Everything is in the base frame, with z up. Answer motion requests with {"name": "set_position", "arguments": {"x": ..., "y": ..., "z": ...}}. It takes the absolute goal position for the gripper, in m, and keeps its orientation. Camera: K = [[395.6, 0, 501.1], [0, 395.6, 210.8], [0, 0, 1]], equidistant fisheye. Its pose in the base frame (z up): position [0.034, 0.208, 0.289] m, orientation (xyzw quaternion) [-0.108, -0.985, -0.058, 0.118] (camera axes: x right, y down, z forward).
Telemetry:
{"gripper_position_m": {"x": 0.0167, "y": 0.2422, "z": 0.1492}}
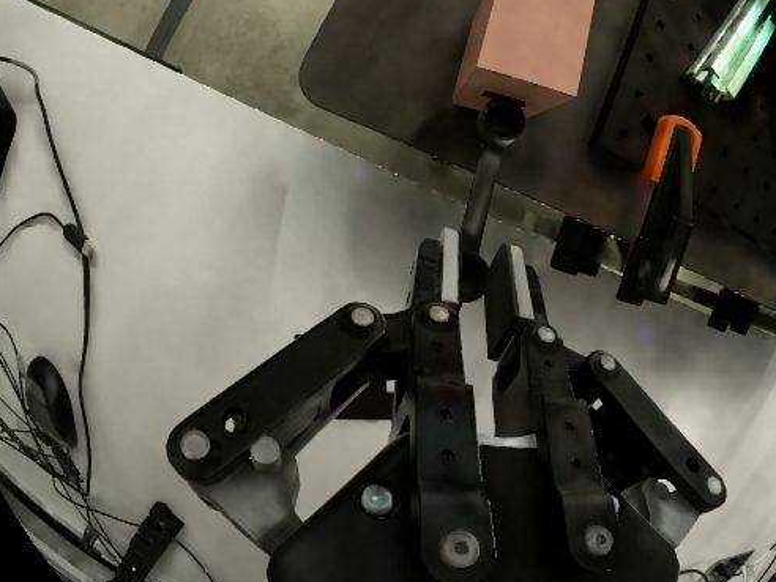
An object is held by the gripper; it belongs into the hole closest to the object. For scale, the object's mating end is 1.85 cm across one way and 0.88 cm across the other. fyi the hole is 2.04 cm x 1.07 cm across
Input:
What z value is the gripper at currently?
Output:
0.1492
